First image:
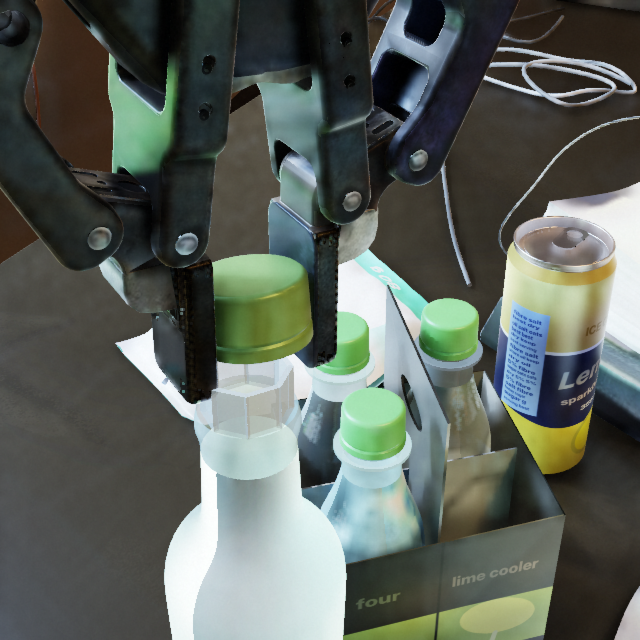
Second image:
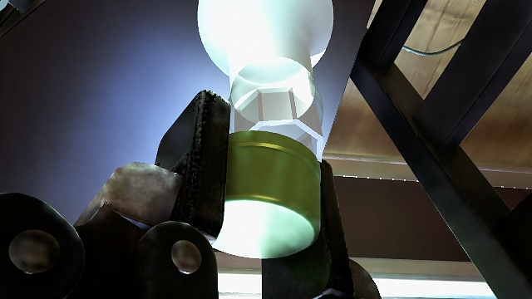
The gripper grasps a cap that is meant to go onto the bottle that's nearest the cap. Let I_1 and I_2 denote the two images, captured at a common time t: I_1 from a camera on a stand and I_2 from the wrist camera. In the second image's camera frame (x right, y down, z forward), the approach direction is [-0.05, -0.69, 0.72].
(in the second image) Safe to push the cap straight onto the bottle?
No. Tilt the cap's tail end 8 degrees right and 7 degrees closer to the camera, pivoting on its leading end. Shift the cap 4.7 mm right. Then guide it straight on.
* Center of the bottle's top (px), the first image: (245, 367)
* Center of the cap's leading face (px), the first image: (254, 337)
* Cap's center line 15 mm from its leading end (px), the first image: (248, 278)
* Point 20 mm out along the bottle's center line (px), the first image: (241, 295)
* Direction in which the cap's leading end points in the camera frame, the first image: [0.08, 0.91, 0.41]
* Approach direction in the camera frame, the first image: [0.00, 0.83, 0.56]
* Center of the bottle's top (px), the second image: (279, 153)
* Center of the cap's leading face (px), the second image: (260, 169)
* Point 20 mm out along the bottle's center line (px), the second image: (285, 221)
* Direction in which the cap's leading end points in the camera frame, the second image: [0.08, -0.78, 0.62]
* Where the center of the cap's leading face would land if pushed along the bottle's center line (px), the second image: (259, 152)
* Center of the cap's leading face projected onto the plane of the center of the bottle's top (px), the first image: (255, 356)
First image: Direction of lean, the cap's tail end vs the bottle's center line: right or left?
Left
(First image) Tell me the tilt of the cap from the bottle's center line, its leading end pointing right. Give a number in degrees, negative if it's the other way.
4
